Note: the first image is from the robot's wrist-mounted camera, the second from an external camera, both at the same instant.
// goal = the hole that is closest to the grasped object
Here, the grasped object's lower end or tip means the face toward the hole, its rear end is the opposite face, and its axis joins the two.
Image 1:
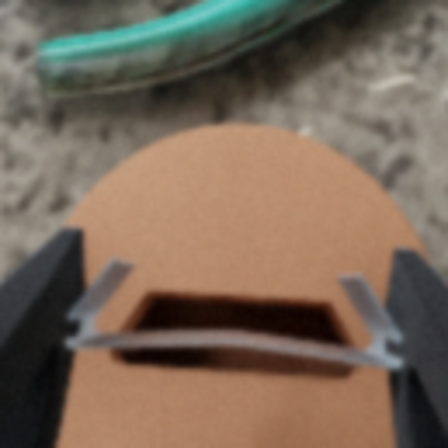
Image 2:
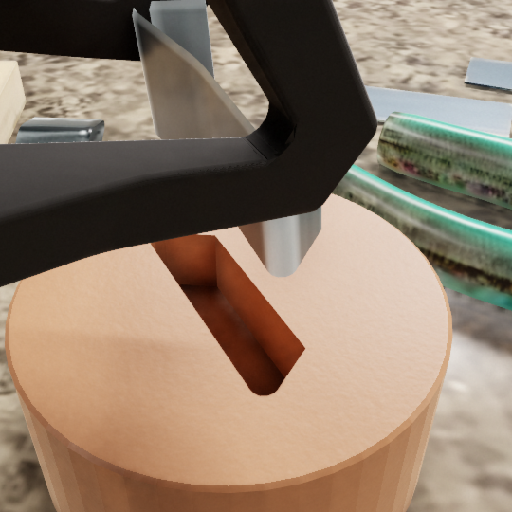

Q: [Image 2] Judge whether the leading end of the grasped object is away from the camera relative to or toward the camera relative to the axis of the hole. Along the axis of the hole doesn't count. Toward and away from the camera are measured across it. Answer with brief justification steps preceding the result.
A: Lower end at (236, 182), hole at (226, 297)
Gap along the axis ≈ 24.9 mm
Pushed straight in, it lands at (238, 292)
Its miss has a component of 4.8 px away from the camera
Scale that way ≈ 3.63 px/mm
Offset = 4.8 / 3.63 = 1.3 mm
=> away
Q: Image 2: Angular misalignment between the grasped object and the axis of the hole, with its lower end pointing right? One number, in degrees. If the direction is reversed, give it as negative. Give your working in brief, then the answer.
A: Lower end at (236, 182)
20 mm back along its center line: (224, 75)
If it were straight, that would be at (234, 70)
The difference has a component of 9.9 px left
At about 6.78 px/mm, that's 9.9 / 6.78 = 1.5 mm
Its rear end leans asin(1.5 / 20) = 4° that way, so its lower end points right
=> 4
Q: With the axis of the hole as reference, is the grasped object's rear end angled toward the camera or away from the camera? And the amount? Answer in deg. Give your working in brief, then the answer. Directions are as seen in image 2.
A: If it were straight, the grasped object would be seen about 56° from end-on
It's seen about 52° from end-on
Its rear end leans 56 - 52 = 4° toward the camera, so its lower end points away from the camera
=> toward, 4°
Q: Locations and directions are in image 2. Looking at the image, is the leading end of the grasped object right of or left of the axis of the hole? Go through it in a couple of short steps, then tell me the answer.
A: Lower end at (236, 182), hole at (226, 297)
Gap along the axis ≈ 24.9 mm
Pushed straight in, it lands at (238, 292)
Its miss has a component of 12.2 px right
Scale that way ≈ 5.33 px/mm
Offset = 12.2 / 5.33 = 2.3 mm
=> right
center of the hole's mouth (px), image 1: (236, 332)
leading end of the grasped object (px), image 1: (234, 307)
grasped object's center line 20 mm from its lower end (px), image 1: (234, 310)
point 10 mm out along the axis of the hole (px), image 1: (235, 330)
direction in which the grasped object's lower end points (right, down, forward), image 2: [0.11, 0.70, 0.70]
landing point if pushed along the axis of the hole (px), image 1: (236, 317)
